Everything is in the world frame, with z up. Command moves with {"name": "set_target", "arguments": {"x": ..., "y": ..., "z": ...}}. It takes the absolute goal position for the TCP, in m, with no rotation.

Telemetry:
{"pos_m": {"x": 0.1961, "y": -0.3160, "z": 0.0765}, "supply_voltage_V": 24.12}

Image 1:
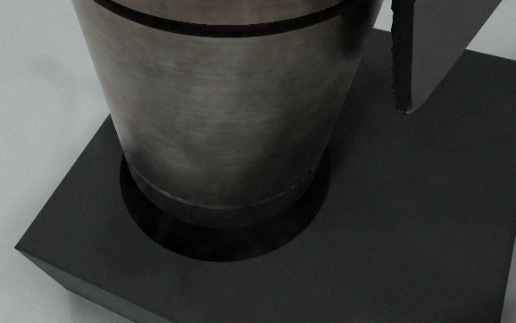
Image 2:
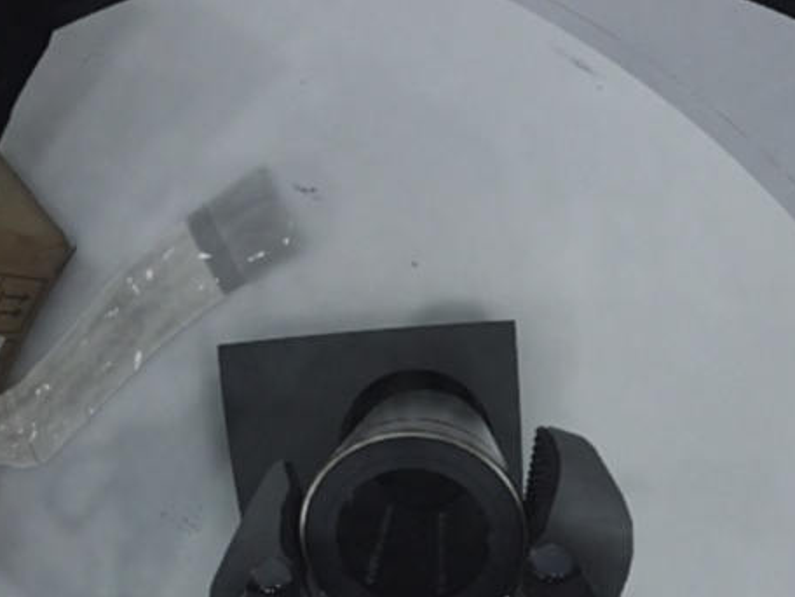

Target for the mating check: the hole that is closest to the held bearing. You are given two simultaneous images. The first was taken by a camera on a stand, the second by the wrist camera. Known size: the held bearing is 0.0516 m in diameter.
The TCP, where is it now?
{"x": 0.1961, "y": -0.3160, "z": 0.0765}
